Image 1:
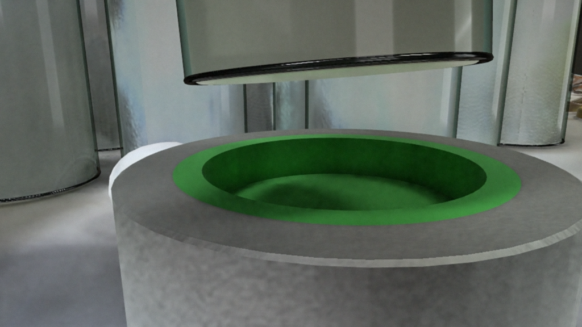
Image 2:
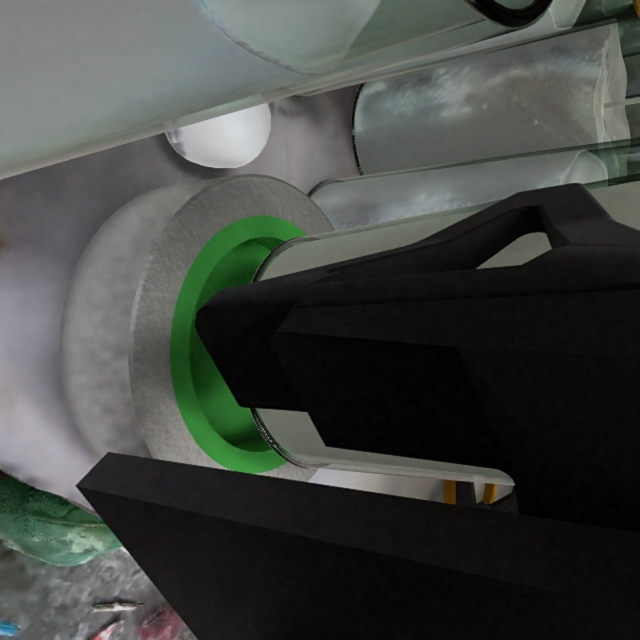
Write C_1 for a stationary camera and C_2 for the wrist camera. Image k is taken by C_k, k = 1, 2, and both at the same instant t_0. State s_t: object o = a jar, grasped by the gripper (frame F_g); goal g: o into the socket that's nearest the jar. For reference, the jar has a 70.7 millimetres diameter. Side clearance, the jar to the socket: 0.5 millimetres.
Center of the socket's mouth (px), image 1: [339, 162]
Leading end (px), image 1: [332, 75]
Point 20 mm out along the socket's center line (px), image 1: [340, 86]
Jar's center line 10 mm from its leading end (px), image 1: [330, 32]
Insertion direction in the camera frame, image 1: [0.01, 0.97, 0.25]
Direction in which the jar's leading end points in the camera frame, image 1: [0.07, 0.98, 0.17]
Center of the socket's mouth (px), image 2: [270, 344]
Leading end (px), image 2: [317, 351]
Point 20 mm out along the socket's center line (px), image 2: [318, 347]
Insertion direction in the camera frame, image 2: [-0.80, -0.03, 0.60]
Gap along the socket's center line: 23.1 mm
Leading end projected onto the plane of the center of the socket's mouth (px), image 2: [261, 347]
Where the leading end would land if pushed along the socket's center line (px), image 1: [331, 166]
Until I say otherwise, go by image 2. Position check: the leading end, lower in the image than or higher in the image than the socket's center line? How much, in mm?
Lower, 1.2 mm
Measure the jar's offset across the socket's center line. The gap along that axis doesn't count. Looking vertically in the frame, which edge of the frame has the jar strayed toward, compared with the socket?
The bottom edge
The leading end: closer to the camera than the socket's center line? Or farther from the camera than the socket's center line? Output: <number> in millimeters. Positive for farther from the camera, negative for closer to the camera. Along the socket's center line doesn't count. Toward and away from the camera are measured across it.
-4.6
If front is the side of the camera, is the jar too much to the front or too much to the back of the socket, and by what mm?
Too much to the front, 4.6 mm.
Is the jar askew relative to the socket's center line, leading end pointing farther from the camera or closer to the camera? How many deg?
0 degrees
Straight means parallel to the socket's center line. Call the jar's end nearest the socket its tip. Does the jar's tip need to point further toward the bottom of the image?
No
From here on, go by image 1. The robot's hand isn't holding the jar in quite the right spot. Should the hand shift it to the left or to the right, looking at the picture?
It should shift it to the right.
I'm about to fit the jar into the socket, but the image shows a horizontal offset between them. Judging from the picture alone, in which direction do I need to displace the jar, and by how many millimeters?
Right, 2.1 mm.
